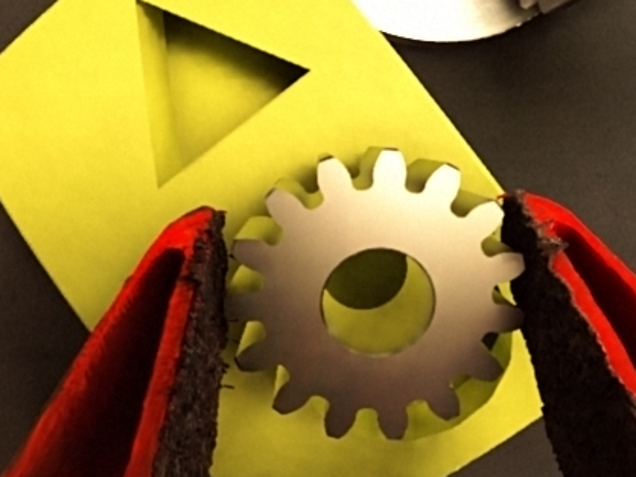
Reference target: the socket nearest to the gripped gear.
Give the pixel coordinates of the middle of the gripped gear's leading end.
(363, 267)
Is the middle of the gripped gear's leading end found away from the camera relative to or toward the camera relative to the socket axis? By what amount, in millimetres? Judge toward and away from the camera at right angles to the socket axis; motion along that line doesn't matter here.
17.2 mm toward
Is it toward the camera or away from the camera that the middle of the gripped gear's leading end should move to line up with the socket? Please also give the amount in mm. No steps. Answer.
17.2 mm away
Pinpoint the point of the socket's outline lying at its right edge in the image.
(513, 348)
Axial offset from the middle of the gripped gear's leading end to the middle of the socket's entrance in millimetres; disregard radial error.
7.1 mm
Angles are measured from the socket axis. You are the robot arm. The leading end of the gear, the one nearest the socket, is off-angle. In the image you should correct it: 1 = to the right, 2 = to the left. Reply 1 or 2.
1
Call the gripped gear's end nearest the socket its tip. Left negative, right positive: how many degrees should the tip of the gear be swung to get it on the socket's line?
7°
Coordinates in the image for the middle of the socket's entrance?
(399, 345)
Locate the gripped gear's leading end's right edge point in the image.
(483, 270)
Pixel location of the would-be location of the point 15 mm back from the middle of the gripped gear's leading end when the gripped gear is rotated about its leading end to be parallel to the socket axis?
(358, 294)
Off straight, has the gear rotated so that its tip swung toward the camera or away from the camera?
Away from the camera
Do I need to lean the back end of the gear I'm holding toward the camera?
No.
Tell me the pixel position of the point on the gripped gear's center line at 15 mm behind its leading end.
(371, 287)
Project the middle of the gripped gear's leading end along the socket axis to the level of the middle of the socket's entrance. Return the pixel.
(365, 257)
